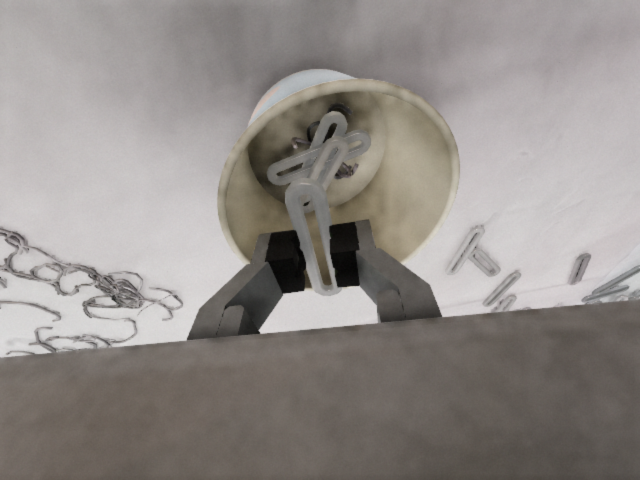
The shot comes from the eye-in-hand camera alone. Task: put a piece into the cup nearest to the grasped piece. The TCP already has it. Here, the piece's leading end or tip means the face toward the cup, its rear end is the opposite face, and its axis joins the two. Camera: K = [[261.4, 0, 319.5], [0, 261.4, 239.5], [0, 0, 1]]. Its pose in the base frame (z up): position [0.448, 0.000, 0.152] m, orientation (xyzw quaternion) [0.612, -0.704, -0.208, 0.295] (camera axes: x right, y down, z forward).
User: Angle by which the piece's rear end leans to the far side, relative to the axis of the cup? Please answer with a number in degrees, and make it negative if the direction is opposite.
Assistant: -3

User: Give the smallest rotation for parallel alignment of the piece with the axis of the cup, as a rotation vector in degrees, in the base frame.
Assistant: [10, -1, 0]

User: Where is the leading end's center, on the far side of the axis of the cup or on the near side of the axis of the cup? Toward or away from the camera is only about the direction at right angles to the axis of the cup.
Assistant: Far side

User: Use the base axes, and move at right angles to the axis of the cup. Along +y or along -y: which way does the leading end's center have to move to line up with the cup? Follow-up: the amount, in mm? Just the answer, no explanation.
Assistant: 11.9 mm -y

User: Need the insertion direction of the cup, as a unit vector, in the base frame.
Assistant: [0.00, 0.00, -1.00]
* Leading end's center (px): (318,244)
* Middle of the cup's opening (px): (343,217)
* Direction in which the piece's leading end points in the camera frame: [0.01, -0.66, 0.75]
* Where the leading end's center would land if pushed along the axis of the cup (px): (316,234)
